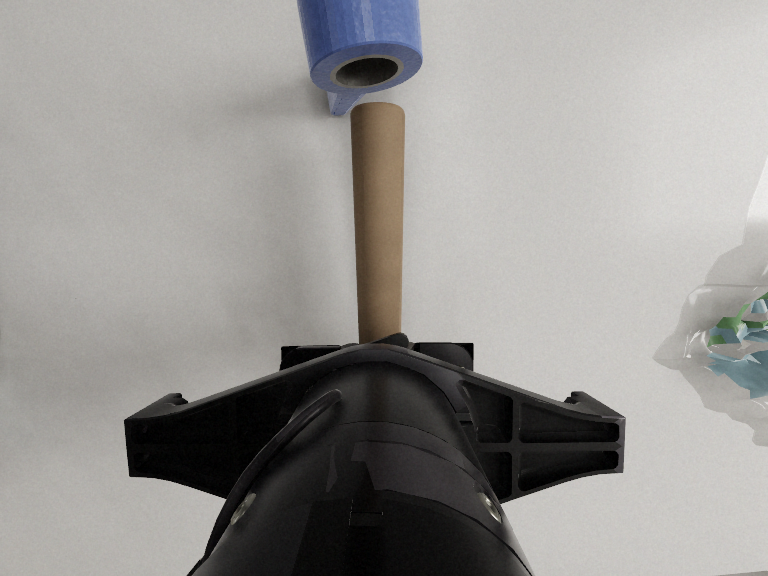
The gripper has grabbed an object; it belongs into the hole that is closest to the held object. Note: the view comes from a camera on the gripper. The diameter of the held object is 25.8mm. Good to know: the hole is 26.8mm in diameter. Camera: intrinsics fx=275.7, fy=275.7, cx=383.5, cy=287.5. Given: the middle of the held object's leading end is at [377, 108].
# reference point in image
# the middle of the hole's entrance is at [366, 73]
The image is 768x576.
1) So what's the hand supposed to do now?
Tilt the object's rear end 7 deg right, pivoting on its leading end. Shift the object 2.8 mm left and 7.9 mm towards the camera. Then push it straight in.
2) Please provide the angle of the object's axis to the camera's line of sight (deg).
76
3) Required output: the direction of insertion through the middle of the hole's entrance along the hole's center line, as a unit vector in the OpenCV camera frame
[-0.13, -0.94, -0.31]
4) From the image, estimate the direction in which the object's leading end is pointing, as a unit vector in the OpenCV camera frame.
[0.00, -0.95, -0.32]
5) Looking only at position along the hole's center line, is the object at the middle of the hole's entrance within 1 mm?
No
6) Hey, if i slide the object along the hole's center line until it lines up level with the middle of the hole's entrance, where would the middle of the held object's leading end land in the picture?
[374, 79]
